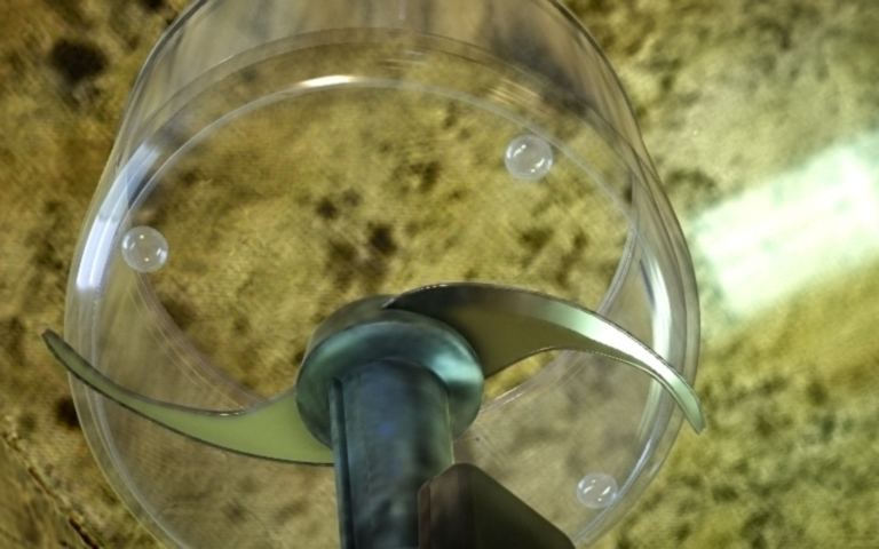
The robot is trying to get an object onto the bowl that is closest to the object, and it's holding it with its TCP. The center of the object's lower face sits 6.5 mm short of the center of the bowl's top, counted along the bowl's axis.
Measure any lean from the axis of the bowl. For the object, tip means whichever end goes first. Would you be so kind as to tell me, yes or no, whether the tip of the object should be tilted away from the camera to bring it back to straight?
Yes
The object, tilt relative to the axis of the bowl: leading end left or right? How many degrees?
1.4° left
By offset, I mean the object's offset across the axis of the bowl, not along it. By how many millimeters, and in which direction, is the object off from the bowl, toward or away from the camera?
6.3 mm toward the camera
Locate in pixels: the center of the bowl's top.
(386, 374)
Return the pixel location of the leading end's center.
(388, 358)
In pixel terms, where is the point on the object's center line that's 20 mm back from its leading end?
(392, 440)
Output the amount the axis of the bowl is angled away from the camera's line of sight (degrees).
26.8
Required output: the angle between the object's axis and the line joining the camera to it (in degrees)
36.5
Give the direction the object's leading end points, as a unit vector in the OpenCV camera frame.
[-0.07, -0.53, 0.85]
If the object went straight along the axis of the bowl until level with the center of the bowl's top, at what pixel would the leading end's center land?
(388, 340)
